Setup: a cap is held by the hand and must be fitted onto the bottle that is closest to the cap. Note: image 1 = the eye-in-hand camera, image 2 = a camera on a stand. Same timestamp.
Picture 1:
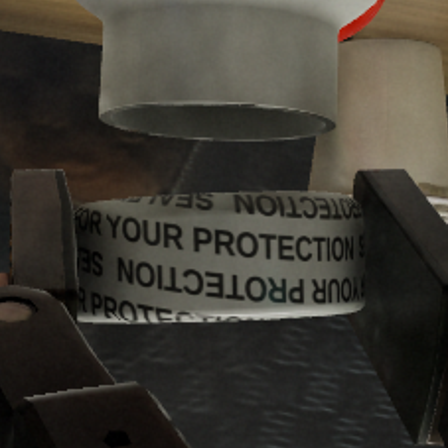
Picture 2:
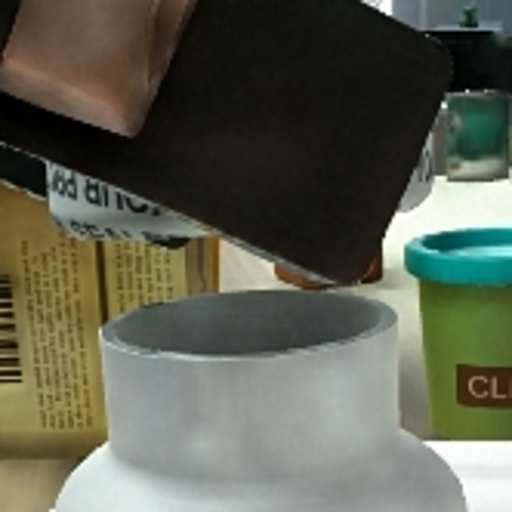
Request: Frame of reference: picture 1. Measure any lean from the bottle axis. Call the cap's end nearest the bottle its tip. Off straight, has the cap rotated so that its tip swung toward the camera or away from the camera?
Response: Toward the camera

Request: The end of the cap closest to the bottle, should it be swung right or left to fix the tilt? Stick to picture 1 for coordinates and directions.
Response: It should be swung right.
